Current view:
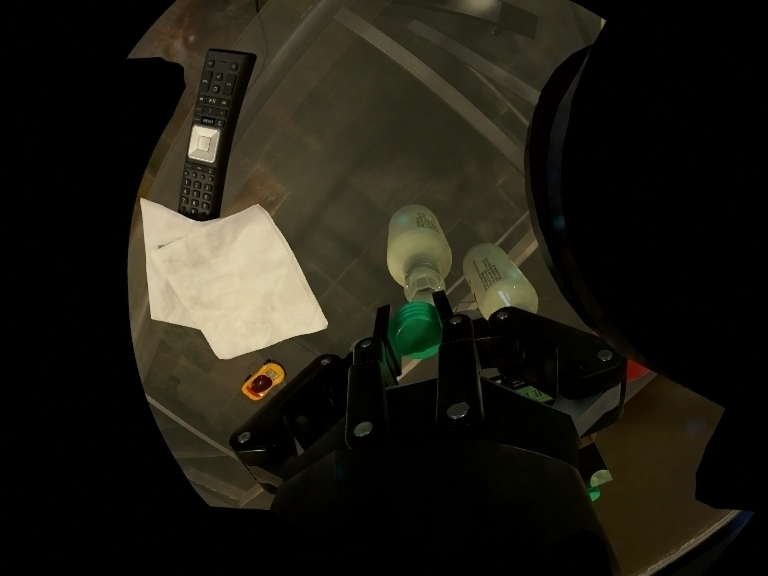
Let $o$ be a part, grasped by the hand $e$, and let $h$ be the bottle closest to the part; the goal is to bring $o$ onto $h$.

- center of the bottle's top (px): (426, 301)
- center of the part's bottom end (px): (417, 321)
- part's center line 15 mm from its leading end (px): (419, 337)
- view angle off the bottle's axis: 28°
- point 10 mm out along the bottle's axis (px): (428, 309)
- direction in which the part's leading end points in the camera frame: [0.03, -0.43, 0.90]
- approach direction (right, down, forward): [0.03, -0.42, 0.91]
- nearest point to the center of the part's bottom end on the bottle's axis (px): (428, 313)
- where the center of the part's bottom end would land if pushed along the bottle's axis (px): (416, 308)
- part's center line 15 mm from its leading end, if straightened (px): (419, 337)
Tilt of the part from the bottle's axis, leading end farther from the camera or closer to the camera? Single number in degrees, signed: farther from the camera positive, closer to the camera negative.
-1
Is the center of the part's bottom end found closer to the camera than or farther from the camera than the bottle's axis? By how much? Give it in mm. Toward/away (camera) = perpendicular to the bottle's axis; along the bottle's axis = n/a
farther, 3.8 mm
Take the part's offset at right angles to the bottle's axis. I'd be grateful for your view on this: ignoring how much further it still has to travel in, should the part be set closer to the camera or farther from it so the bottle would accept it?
closer
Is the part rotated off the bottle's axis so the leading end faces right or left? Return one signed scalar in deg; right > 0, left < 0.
0
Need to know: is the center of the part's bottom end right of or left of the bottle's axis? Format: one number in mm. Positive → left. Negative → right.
6.5
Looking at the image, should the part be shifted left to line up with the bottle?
No
